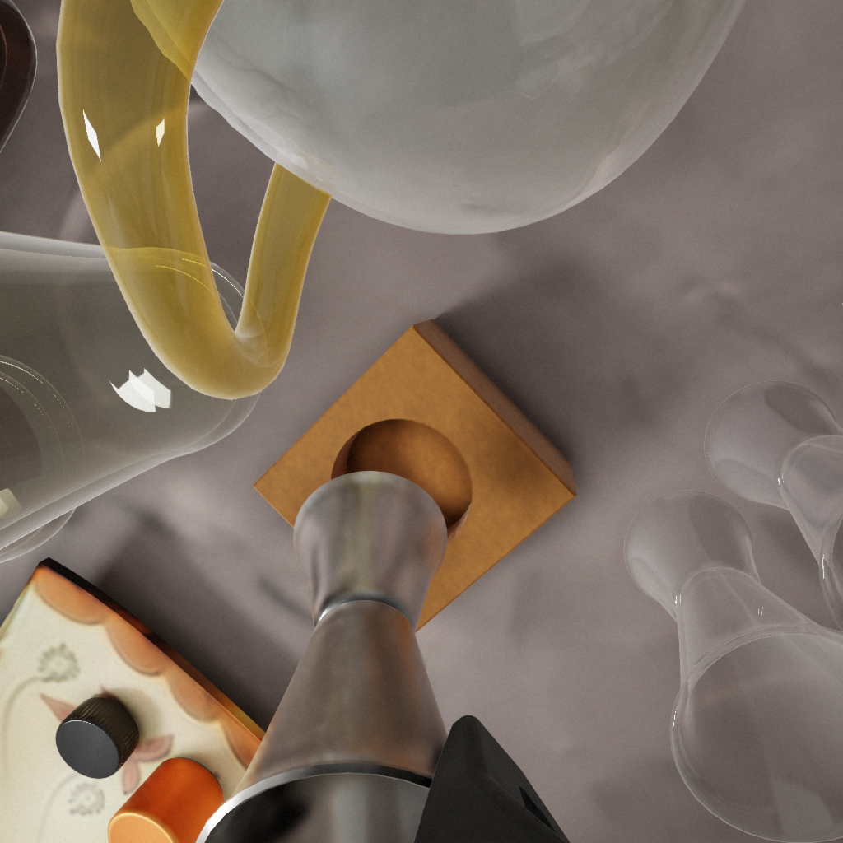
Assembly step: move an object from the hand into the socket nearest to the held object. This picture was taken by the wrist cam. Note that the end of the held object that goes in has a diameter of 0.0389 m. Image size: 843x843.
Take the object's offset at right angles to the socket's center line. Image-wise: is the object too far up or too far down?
Too far down
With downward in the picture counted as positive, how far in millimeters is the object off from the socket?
+3.0 mm
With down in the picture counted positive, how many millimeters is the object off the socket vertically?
3.0 mm
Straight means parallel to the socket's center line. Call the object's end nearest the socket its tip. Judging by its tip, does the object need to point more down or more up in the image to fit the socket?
down
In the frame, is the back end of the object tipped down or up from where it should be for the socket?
down
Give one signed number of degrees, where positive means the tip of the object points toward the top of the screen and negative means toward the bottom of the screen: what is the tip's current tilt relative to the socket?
12
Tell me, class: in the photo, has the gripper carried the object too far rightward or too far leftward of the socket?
It has carried it too far leftward.
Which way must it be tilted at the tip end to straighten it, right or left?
right
